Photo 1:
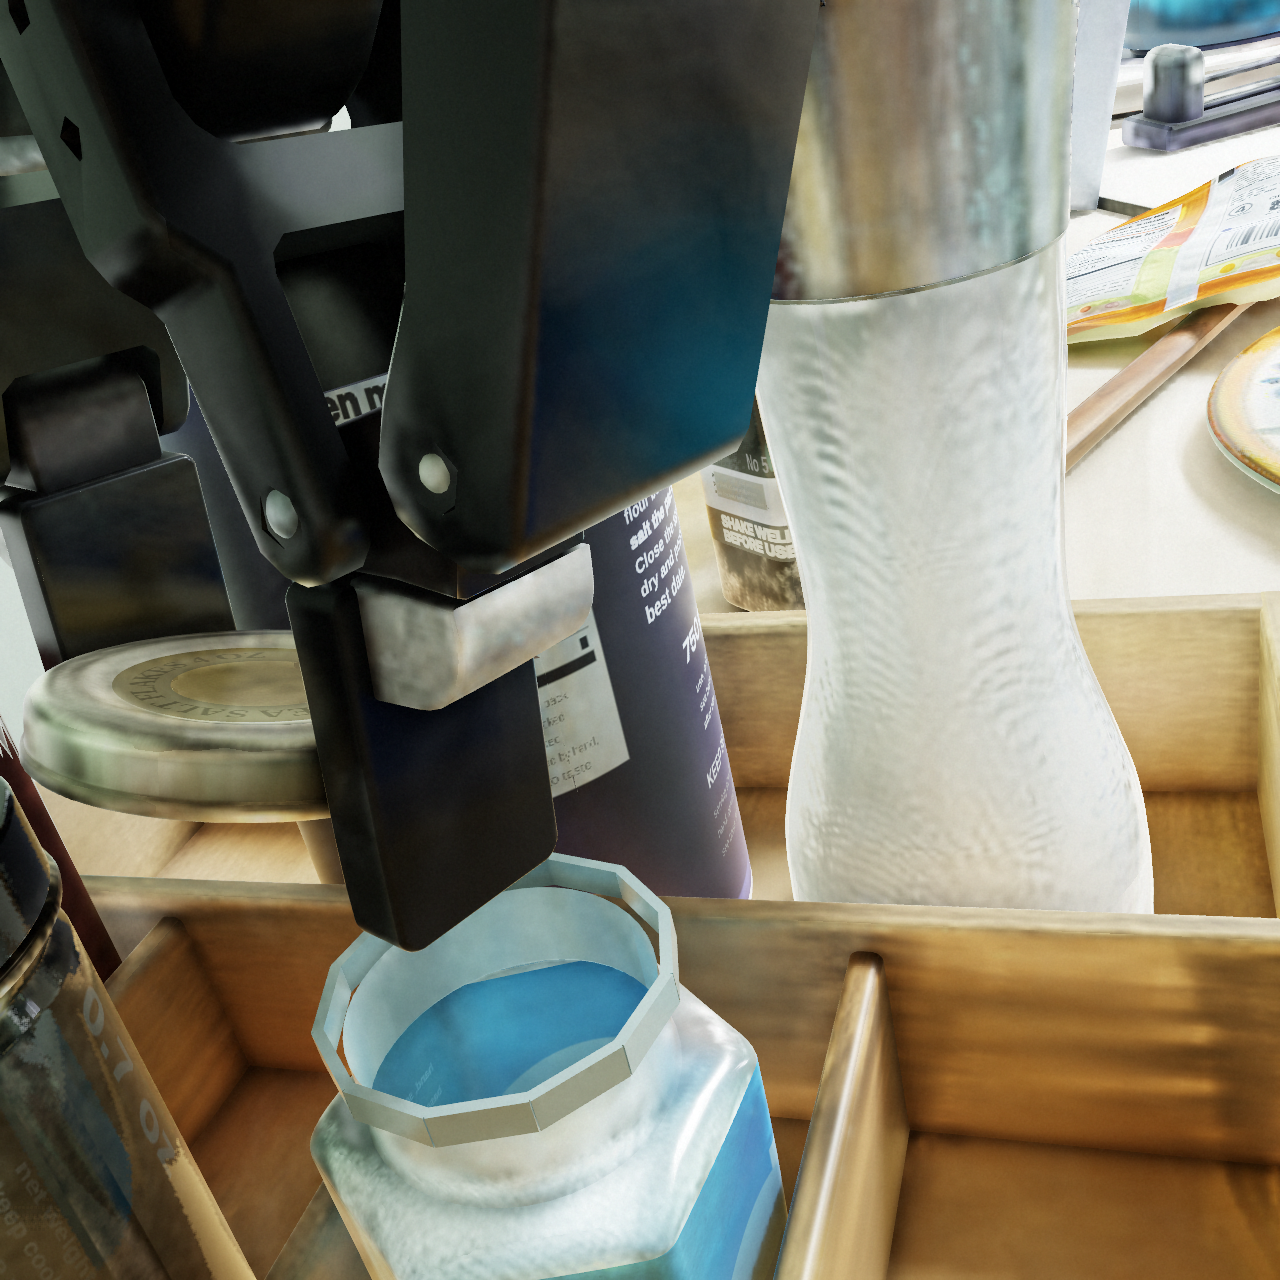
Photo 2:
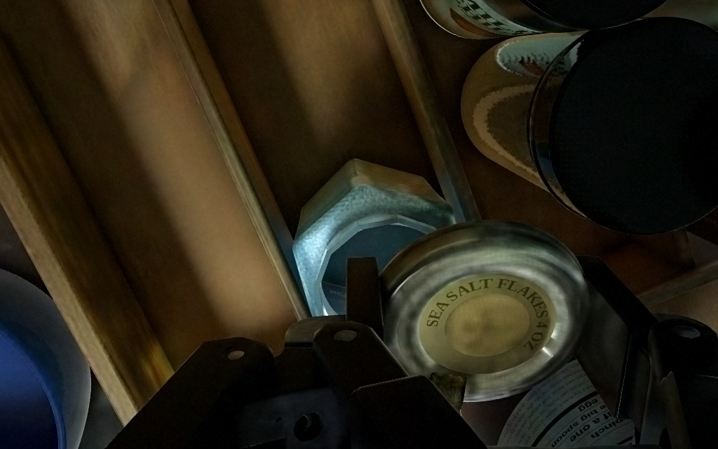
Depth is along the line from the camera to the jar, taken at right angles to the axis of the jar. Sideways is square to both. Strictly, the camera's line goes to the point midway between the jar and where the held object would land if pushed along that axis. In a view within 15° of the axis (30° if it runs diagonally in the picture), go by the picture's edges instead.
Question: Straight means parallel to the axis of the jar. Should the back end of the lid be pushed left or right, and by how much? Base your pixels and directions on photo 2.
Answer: Right, 10°
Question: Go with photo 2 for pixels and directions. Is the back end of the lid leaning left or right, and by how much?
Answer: Left, 10°
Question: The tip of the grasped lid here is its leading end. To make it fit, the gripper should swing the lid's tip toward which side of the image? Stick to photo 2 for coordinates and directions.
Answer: Left
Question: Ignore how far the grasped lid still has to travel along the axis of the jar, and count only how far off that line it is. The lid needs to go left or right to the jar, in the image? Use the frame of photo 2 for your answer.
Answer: Left
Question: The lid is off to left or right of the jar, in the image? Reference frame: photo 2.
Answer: Right
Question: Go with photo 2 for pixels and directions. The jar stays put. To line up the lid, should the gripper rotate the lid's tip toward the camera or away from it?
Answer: Rotate the tip 18° away from the camera.
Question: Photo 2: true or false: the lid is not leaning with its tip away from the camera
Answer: true
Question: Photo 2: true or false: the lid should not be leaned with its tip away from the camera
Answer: false
